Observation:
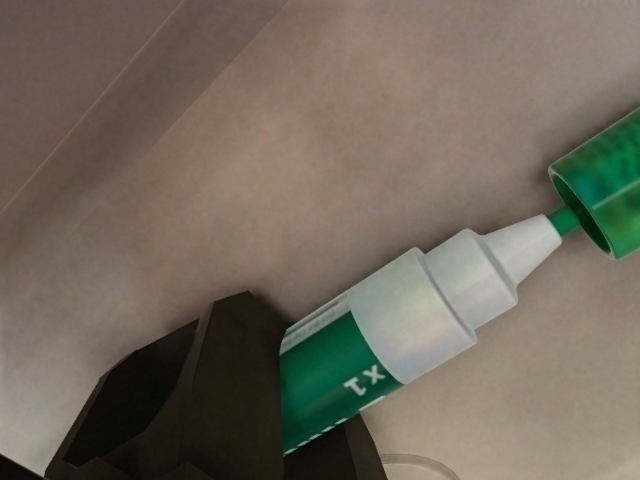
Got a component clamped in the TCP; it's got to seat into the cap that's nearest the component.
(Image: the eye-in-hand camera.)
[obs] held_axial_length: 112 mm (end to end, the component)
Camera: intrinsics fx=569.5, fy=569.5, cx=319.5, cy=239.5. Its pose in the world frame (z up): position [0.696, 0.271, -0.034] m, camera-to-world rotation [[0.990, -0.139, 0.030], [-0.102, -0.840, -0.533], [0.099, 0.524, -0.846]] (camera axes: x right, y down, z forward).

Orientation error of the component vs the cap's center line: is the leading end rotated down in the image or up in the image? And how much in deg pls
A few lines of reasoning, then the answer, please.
Leading end at [574, 214]
50 mm back along its center line: [302, 382]
If it were straight, that would be at [301, 379]
The difference has a component of 2.7 px down in the image
At about 6.11 px/mm, that's 2.7 / 6.11 = 0.4 mm
Its back end leans asin(0.4 / 50) = 0° that way
So: 0°
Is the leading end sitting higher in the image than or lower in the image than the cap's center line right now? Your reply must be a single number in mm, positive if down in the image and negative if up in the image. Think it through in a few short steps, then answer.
Leading end at [574, 214], cap at [580, 213]
Gap along the axis ≈ 1.0 mm
Pushed straight in, it lands at [580, 210]
Its miss has a component of 2.3 px up in the image
Scale that way ≈ 6.94 px/mm
Offset = 2.3 / 6.94 = 0.3 mm
So: -0.3
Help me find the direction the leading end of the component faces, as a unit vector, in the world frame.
[0.86, 0.50, -0.01]
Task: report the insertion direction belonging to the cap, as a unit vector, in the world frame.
[0.86, 0.50, 0.00]
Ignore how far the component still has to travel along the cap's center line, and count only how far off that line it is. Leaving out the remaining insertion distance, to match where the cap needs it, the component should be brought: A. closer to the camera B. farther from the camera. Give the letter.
B
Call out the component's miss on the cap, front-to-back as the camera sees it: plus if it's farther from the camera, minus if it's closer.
-2.2 mm
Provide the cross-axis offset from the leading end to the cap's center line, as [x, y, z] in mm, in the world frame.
[0.8, -1.5, -1.5]
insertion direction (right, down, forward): [0.80, -0.54, -0.24]
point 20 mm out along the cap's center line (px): [463, 283]
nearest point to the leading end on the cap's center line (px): [574, 217]
